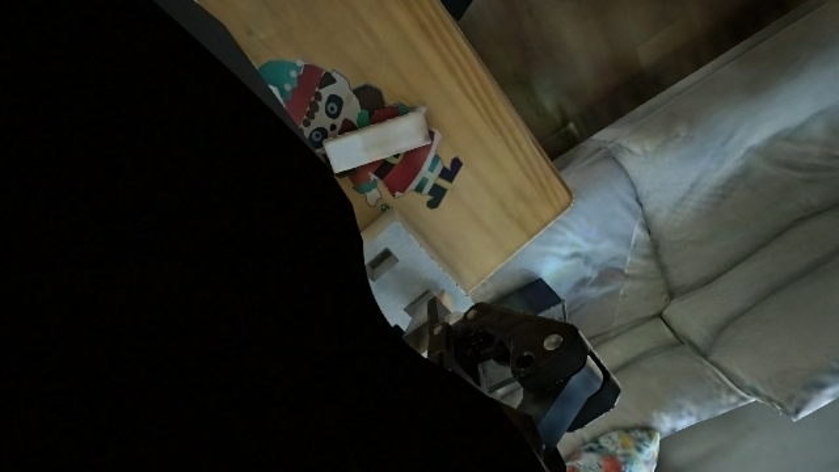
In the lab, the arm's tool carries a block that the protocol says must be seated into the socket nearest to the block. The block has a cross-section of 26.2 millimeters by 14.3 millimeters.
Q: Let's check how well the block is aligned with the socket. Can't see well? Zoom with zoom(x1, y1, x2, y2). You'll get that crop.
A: zoom(390, 250, 540, 400)
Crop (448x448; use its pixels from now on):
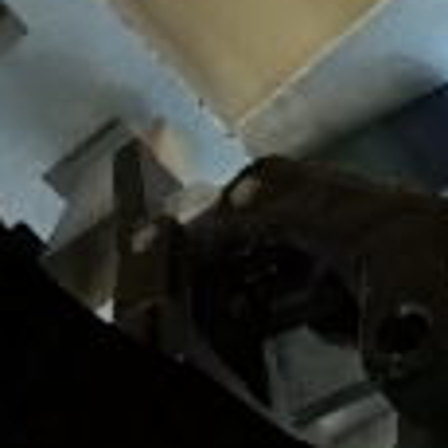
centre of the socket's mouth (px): [95, 163]
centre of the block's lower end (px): [139, 163]
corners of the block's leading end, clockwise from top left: [85, 169], [162, 114], [194, 157], [116, 212]
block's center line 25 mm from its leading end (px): [130, 189]
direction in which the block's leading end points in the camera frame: [0.14, -0.04, 0.99]
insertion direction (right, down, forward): [-0.14, -0.34, 0.93]
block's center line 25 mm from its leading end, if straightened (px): [158, 218]
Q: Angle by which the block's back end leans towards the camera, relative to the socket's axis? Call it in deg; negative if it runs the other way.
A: 22
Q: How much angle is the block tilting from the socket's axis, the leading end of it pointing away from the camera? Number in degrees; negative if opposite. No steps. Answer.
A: 22
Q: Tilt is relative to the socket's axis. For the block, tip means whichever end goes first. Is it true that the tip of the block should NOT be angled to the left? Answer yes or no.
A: no
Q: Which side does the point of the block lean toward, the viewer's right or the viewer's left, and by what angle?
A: The viewer's right, 11°
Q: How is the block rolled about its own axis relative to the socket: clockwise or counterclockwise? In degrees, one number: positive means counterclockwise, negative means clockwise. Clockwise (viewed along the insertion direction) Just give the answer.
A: -3
